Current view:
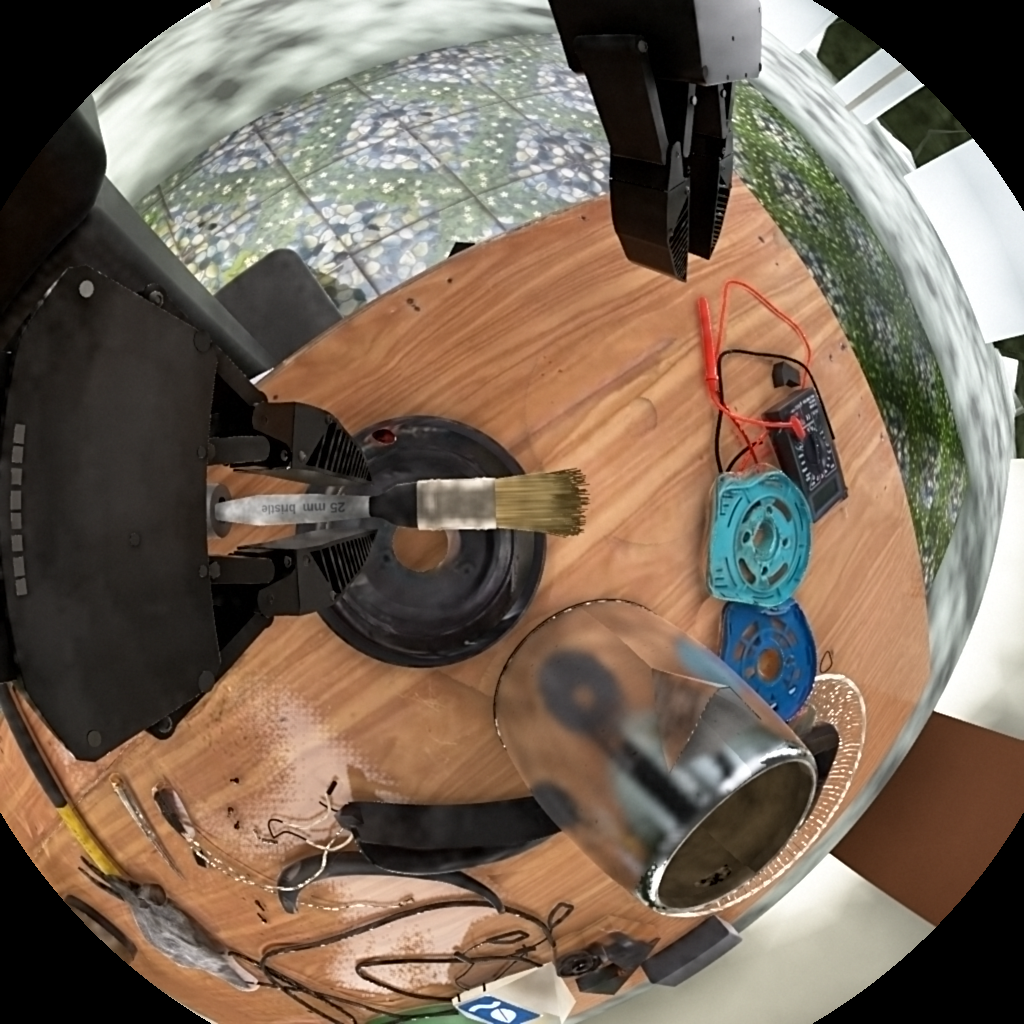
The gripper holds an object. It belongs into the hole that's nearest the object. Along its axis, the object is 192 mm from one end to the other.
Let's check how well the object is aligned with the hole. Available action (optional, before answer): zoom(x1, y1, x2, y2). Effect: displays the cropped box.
zoom(170, 440, 310, 580)
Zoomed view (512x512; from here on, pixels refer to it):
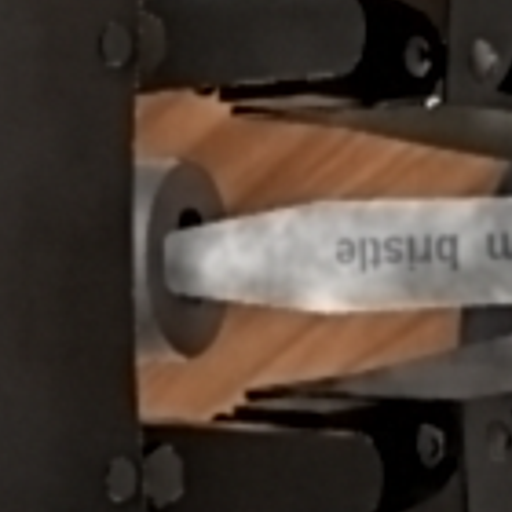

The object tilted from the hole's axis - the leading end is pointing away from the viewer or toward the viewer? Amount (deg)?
14° away

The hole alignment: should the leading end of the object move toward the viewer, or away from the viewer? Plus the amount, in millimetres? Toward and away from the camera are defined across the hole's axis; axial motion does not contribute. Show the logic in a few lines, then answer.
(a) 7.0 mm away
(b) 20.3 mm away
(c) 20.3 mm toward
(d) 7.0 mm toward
Leading end at (177, 262), hole at (190, 259)
Gap along the axis ≈ 1.4 mm
Pushed straight in, it lands at (169, 262)
Its miss has a component of 20.9 px toward the viewer
Scale that way ≈ 2.98 px/mm
Offset = 20.9 / 2.98 = 7.0 mm
=> a

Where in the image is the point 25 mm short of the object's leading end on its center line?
(300, 257)

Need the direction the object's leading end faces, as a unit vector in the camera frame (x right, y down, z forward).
[-1.00, 0.02, 0.03]

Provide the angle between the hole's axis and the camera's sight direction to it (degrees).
61

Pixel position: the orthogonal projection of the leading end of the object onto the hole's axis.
(198, 259)

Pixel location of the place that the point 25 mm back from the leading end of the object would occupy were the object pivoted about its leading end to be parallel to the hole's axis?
(320, 258)

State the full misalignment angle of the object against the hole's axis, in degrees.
14

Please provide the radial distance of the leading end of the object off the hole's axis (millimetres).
7.0
